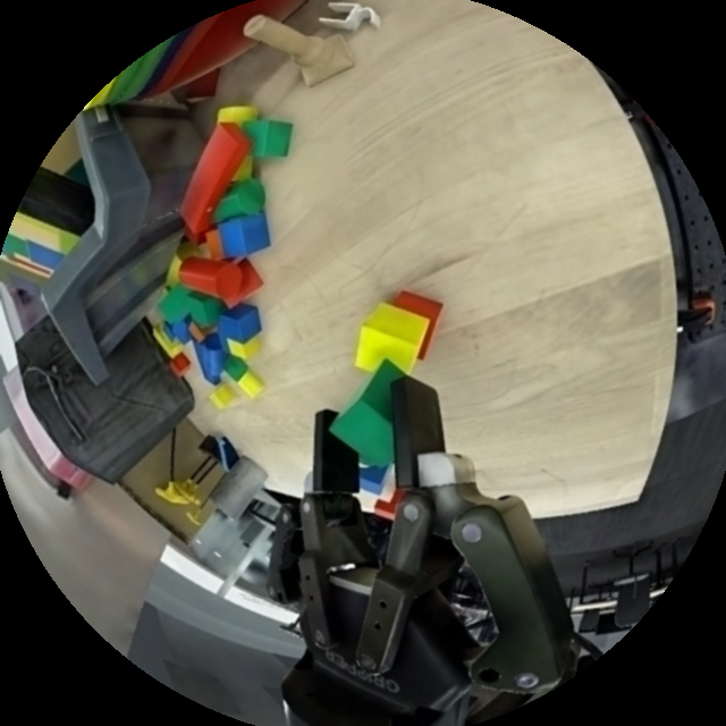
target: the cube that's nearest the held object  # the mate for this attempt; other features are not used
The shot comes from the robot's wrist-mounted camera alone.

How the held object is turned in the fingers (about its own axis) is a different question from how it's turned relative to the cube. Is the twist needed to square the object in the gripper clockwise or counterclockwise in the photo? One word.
clockwise
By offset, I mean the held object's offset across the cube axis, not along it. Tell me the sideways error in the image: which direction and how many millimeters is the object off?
Right, 13.2 mm
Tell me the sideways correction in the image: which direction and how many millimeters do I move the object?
Left, 13.2 mm
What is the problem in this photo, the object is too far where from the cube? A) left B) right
B
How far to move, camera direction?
1.7 mm toward the camera.
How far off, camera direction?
1.7 mm too far from the camera.
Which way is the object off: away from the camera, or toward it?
away
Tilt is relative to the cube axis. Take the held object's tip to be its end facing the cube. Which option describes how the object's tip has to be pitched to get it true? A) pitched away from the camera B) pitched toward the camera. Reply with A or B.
B
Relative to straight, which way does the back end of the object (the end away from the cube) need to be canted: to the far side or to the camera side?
Far side
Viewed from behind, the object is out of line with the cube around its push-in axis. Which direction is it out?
Clockwise
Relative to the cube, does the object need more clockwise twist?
No.
